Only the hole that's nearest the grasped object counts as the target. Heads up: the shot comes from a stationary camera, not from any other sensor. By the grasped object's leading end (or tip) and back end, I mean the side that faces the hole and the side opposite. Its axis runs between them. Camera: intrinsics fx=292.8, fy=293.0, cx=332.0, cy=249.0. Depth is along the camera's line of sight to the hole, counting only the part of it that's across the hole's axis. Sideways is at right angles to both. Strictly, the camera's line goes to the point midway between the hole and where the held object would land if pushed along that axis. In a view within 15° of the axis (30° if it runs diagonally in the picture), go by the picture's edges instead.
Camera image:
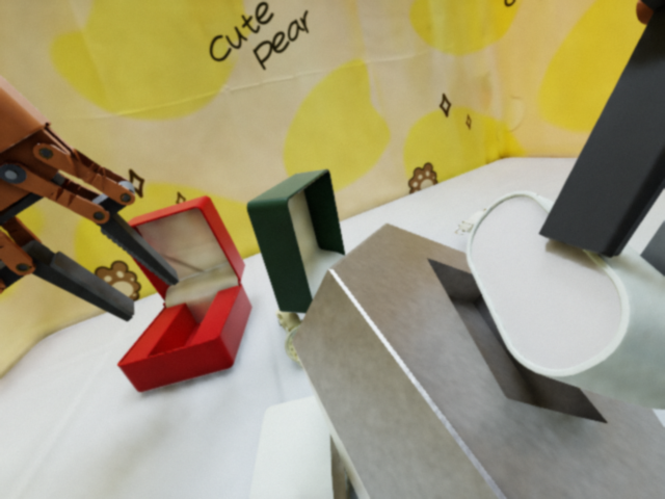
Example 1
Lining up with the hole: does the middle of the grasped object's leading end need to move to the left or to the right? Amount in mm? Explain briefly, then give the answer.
Leading end at [524, 315], hole at [497, 322]
Gap along the axis ≈ 8.2 mm
Pushed straight in, it lands at [510, 329]
Its miss has a component of 14.5 px to the right
Scale that way ≈ 2.77 px/mm
Offset = 14.5 / 2.77 = 5.2 mm
Final answer: left, 5.2 mm
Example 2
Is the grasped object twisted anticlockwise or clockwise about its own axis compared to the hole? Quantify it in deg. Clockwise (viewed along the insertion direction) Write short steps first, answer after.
Across its leading end, its midline runs from [498, 271] to [559, 378]
Matched to the hole, that would run from [498, 271] to [560, 378]
So it's rolled about 1° clockwise
Final answer: clockwise, 1°
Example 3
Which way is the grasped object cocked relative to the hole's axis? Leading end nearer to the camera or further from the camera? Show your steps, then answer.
If it were straight, the grasped object would be seen about 71° from end-on
It's seen about 66° from end-on
Its back end leans 71 - 66 = 5° nearer to the camera, so its leading end points further from the camera
Final answer: further
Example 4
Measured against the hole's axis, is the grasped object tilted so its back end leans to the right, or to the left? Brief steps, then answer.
Leading end at [524, 315]
30 mm back along its center line: [592, 267]
If it were straight, that would be at [581, 258]
The difference has a component of 13.7 px to the right
At about 3.46 px/mm, that's 13.7 / 3.46 = 4.0 mm
Its back end leans asin(4.0 / 30) = 8° that way, so its leading end points to the left
Final answer: right
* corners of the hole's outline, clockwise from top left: [426, 257], [492, 281], [609, 424], [506, 399]
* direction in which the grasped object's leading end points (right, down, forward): [-0.40, 0.70, 0.59]
